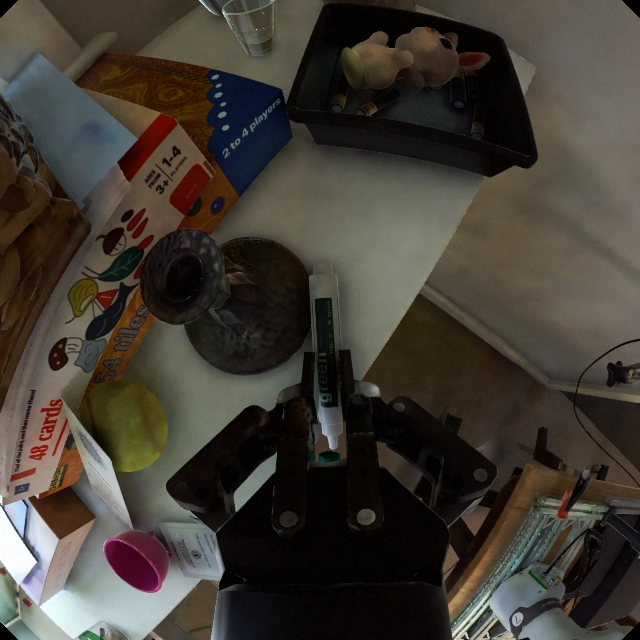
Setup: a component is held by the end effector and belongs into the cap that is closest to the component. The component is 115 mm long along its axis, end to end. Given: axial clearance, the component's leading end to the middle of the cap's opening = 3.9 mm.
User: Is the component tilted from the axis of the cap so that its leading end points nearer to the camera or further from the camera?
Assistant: Further
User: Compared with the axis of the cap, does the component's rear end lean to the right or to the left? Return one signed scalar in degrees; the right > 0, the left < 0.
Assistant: -4
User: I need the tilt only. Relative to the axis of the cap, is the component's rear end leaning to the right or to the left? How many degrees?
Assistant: Left, 4°
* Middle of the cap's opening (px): (329,454)
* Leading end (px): (333,450)
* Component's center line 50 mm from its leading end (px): (329,373)
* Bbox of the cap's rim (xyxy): [319, 451, 339, 458]
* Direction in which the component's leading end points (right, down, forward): [0.06, 1.00, -0.02]
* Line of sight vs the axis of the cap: 69°
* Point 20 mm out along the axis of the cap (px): (329,425)
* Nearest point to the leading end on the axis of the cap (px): (329,449)
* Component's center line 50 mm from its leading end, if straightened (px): (334,372)
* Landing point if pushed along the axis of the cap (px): (333,456)
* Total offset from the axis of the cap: 4 mm
